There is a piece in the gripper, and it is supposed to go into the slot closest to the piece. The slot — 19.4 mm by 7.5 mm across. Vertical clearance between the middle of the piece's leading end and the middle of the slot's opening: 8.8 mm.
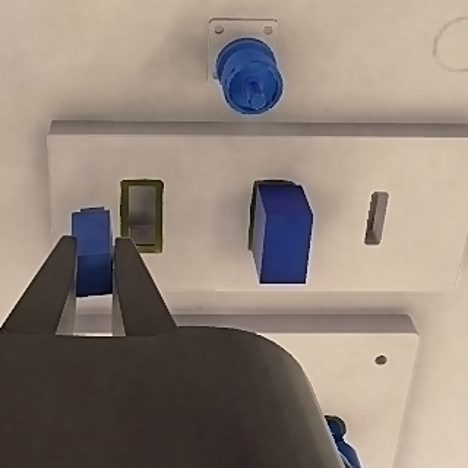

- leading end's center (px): (96, 240)
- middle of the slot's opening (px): (141, 216)
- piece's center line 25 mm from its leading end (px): (92, 272)
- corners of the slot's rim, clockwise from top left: (128, 185), (156, 186), (155, 246), (128, 246)
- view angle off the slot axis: 32°
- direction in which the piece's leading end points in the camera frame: [-0.06, -0.13, 0.99]
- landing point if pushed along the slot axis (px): (97, 222)
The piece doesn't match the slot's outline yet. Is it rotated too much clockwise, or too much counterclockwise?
It's rotated too much counterclockwise.
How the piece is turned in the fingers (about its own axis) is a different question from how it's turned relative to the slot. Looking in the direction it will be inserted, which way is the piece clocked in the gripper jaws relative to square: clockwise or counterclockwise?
Counterclockwise
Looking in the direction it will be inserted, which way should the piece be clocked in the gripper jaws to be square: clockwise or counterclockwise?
Clockwise
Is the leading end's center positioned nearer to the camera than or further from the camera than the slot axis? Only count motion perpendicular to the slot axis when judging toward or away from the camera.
further
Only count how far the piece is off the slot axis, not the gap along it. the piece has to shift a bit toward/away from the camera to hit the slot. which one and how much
toward, 2.4 mm
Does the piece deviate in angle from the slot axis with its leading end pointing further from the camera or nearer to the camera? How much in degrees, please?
further, 17°
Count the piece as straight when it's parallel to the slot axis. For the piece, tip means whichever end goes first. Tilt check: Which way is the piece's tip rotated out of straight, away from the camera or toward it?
The tip is rotated 17° away from the camera.
